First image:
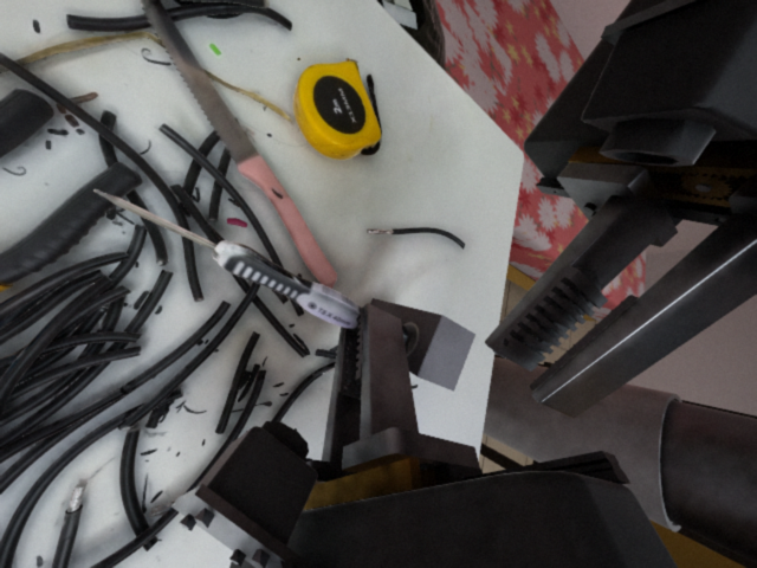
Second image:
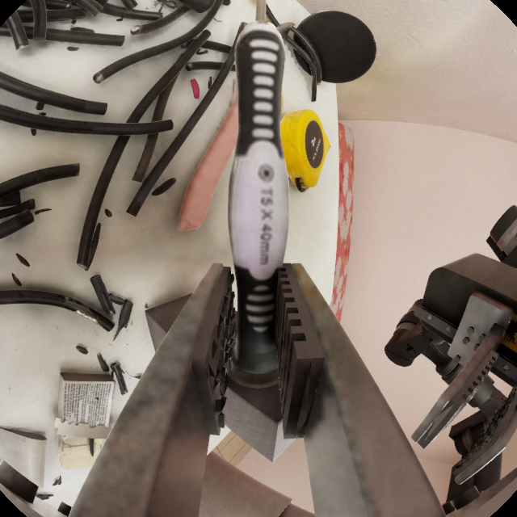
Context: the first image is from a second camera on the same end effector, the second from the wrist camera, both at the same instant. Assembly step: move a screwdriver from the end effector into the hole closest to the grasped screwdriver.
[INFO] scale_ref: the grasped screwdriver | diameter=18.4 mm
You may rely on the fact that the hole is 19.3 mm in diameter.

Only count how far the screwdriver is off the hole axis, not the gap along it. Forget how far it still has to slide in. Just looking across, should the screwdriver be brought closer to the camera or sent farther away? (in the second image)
farther away
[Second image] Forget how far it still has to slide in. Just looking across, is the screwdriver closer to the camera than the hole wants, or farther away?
closer
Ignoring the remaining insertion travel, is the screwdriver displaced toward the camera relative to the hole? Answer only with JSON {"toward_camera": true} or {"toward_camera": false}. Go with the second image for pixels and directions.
{"toward_camera": true}
